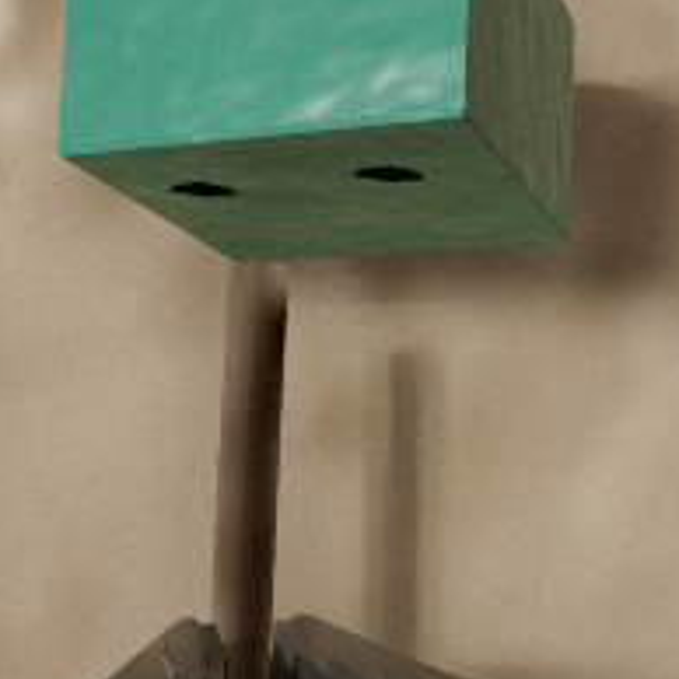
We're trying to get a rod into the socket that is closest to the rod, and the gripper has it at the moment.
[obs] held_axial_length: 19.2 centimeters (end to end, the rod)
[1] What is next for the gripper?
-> Shift the rod 5.1 mm to the left. Then guide it straight in.
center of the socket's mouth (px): (200, 190)
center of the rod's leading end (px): (260, 264)
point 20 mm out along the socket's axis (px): (185, 442)
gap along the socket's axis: 5.5 mm
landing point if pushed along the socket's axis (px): (264, 195)
